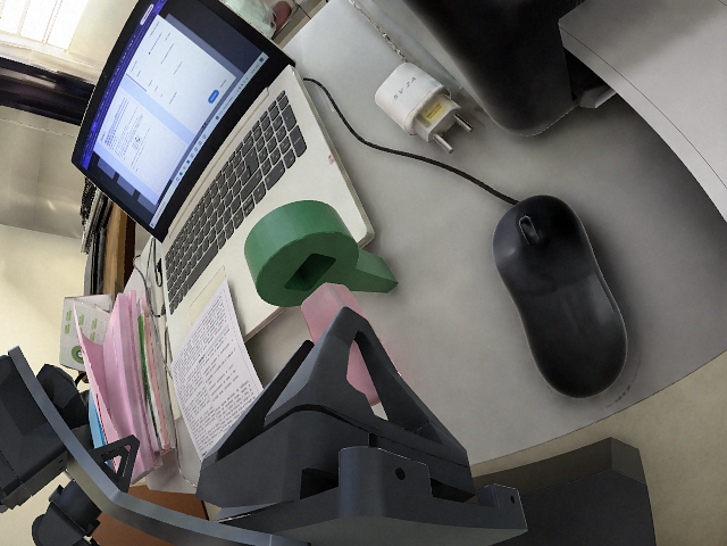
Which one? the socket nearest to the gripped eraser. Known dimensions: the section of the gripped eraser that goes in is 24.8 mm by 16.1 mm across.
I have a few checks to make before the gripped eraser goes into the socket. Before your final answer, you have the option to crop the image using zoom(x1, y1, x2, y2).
zoom(200, 200, 430, 430)
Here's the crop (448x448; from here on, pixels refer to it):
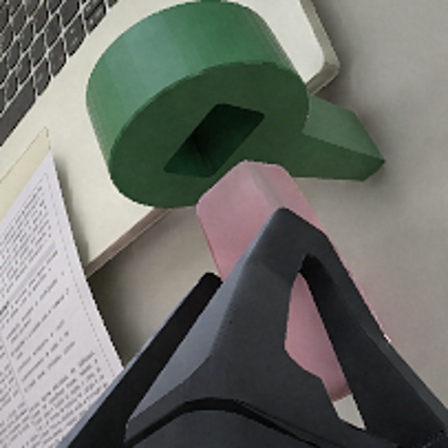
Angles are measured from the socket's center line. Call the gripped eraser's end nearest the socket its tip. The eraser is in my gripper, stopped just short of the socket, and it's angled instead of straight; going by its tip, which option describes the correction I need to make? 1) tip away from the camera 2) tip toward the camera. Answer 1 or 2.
1
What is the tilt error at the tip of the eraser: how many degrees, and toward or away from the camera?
5° toward the camera
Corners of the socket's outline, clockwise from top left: (217, 101), (268, 114), (210, 178), (159, 171)
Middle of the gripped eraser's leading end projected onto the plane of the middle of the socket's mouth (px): (215, 141)
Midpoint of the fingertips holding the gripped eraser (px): (261, 255)
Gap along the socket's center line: 13.8 mm
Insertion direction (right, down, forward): [-0.45, -0.74, 0.50]
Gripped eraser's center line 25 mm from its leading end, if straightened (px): (276, 262)
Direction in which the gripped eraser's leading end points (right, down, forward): [-0.46, -0.78, 0.42]
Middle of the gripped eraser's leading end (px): (235, 181)
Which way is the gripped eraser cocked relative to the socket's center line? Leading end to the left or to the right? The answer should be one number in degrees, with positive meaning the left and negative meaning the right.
0
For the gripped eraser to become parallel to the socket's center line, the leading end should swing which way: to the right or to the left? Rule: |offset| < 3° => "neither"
neither
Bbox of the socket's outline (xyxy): [159, 101, 268, 178]
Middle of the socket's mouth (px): (213, 143)
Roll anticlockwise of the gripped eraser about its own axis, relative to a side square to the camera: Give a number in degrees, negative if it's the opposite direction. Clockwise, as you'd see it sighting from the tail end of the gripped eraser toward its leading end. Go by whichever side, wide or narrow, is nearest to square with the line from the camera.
33
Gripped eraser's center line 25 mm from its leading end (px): (278, 264)
